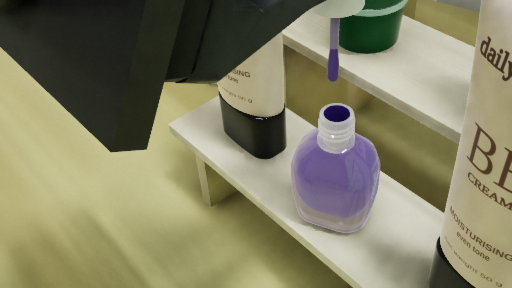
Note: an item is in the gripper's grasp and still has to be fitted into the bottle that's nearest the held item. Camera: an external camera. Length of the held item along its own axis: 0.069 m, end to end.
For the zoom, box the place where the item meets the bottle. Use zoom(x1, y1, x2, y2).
zoom(210, 0, 400, 190)
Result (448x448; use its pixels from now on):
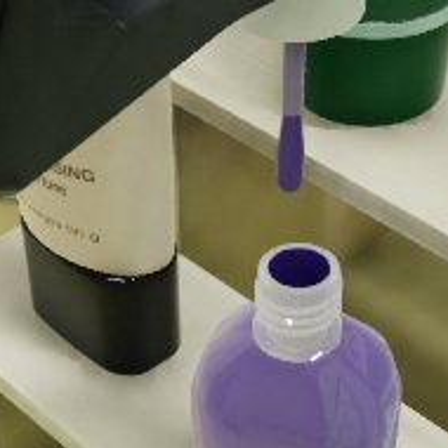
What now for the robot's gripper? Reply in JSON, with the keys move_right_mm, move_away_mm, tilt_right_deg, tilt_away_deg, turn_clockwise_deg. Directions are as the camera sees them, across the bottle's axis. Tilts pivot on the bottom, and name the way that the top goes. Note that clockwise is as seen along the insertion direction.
{"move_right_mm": 1.7, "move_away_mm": 0.7, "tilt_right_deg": -1, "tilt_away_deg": -1, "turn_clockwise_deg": 0}
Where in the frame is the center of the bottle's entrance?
[299, 266]
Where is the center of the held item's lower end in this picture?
[289, 186]
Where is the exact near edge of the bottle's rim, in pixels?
[298, 287]
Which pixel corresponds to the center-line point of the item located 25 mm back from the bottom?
[295, 27]
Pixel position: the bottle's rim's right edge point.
[330, 267]
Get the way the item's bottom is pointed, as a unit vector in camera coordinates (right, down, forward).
[0.06, 0.74, 0.67]
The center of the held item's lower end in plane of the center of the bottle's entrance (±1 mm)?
No
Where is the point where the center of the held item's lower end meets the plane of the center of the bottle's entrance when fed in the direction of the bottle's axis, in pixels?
[287, 269]
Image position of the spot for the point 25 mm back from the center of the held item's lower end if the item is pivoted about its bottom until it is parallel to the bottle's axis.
[293, 29]
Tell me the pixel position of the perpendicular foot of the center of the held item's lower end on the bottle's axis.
[301, 184]
